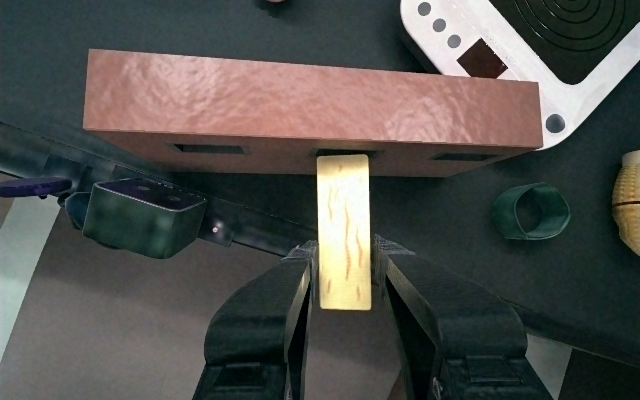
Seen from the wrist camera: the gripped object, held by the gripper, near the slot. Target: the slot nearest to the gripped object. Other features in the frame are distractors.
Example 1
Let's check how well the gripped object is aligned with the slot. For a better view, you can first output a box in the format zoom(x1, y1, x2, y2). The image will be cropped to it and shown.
zoom(270, 100, 500, 330)
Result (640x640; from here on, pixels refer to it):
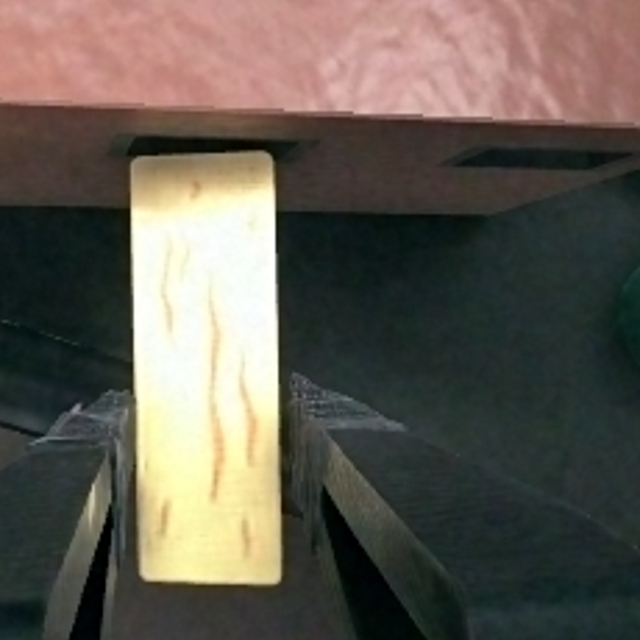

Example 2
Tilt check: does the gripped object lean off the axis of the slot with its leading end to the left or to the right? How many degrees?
0°

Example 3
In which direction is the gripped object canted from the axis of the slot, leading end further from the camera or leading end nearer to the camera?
nearer

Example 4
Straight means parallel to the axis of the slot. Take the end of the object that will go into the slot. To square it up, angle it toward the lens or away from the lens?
Away from the lens

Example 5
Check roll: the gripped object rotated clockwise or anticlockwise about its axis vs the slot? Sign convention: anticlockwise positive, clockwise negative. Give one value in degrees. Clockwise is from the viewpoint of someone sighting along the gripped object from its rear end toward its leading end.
16

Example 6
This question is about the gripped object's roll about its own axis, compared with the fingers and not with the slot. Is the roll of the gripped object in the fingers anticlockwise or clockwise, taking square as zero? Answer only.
anticlockwise

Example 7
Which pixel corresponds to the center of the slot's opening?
(210, 149)

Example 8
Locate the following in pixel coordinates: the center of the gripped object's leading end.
(202, 157)

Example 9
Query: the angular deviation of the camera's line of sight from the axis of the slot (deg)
75

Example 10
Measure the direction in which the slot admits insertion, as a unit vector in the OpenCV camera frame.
[0.00, -1.00, 0.10]

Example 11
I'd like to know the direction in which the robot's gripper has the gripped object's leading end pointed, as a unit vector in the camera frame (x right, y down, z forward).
[-0.02, -1.00, 0.01]

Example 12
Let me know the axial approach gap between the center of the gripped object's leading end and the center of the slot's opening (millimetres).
1

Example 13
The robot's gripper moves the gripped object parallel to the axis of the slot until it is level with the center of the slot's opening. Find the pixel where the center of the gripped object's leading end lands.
(202, 149)

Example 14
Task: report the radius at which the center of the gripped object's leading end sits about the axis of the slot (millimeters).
2
